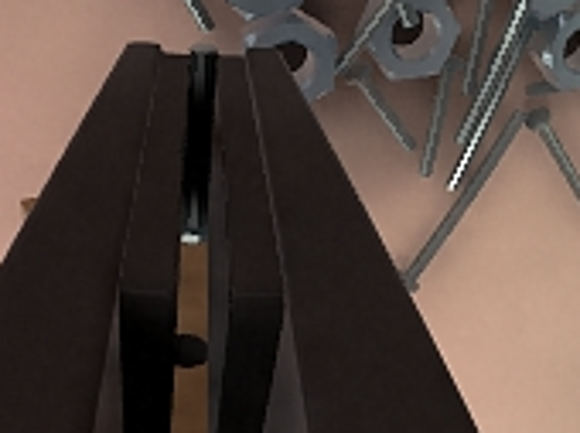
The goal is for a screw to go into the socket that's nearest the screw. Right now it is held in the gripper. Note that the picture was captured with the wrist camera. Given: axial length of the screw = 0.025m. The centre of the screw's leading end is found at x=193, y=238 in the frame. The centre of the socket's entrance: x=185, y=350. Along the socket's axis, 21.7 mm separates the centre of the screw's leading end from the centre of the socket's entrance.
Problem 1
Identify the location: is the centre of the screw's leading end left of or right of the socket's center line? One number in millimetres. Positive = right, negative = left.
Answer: 0
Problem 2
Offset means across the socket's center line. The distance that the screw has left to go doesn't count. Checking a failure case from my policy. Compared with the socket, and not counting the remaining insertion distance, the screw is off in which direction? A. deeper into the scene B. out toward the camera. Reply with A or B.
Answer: B
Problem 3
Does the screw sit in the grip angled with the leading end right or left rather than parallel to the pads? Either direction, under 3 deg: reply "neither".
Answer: neither
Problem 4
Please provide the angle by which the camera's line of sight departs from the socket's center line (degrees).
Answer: 45
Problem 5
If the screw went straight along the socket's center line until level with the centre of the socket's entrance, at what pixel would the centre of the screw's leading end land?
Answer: x=187, y=360
